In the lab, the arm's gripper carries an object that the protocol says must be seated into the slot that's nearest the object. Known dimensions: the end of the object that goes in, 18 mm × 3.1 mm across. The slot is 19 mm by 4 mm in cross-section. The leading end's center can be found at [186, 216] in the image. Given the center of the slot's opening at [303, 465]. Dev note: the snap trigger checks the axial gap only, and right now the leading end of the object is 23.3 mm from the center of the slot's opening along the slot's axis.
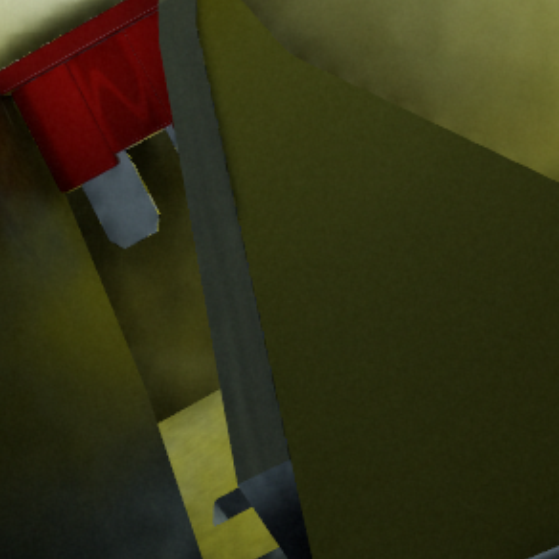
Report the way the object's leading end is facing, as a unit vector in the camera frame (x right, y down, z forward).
[0.46, 0.88, -0.14]
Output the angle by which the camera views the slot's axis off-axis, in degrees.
61 degrees
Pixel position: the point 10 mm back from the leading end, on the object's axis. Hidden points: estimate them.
[134, 117]
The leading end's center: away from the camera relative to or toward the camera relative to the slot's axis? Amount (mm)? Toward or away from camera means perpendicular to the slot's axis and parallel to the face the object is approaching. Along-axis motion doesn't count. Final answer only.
Away, 5 mm
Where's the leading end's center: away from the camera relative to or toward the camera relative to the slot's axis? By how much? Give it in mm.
Away, 5 mm
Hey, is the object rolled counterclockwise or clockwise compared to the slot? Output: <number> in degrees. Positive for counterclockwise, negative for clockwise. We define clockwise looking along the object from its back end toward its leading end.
1
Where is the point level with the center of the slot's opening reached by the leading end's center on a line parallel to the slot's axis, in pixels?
[324, 415]
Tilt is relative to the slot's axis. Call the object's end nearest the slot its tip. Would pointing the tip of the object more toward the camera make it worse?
Yes
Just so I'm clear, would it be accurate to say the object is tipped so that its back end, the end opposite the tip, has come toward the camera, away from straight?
No
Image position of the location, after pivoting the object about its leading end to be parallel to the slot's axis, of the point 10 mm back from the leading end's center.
[123, 127]
